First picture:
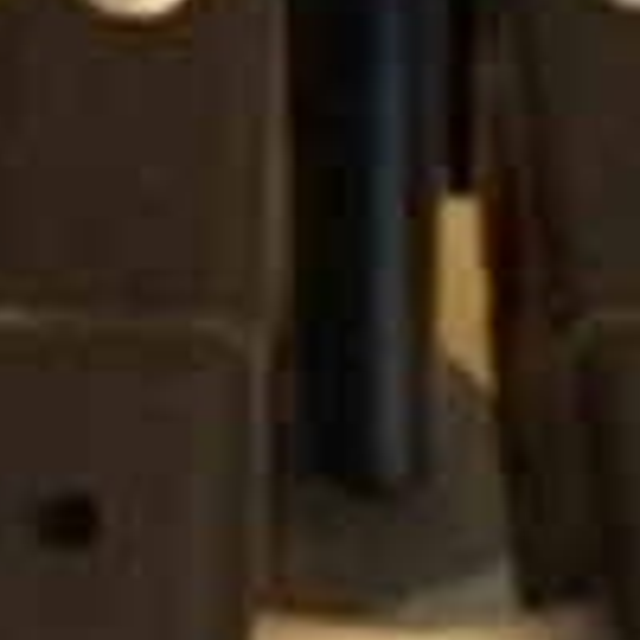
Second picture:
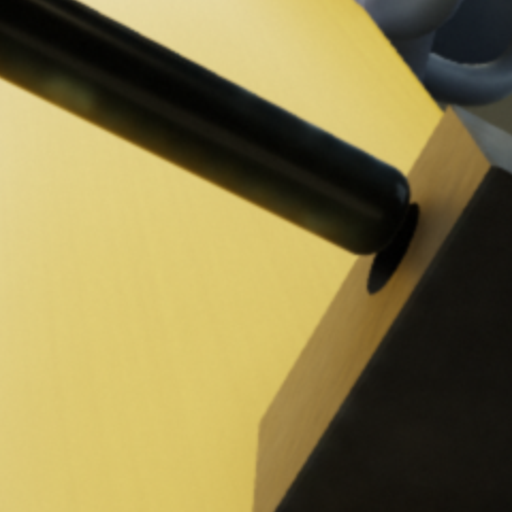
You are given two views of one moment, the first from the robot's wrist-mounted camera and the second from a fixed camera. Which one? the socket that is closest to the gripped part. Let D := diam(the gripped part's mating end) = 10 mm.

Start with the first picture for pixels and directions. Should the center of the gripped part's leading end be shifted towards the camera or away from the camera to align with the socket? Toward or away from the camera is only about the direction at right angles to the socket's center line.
away
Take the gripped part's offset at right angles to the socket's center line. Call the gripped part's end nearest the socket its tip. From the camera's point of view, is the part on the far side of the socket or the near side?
The near side
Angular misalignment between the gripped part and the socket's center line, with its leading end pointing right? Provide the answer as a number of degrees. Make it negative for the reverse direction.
0
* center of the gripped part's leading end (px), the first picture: (365, 462)
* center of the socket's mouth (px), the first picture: (360, 448)
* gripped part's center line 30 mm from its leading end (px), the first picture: (362, 99)
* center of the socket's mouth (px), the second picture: (392, 248)
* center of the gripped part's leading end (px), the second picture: (396, 222)
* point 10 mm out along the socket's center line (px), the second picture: (309, 206)
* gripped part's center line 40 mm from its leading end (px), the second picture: (34, 36)
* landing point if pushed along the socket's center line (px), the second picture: (408, 228)
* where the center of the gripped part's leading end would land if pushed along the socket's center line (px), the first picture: (366, 478)
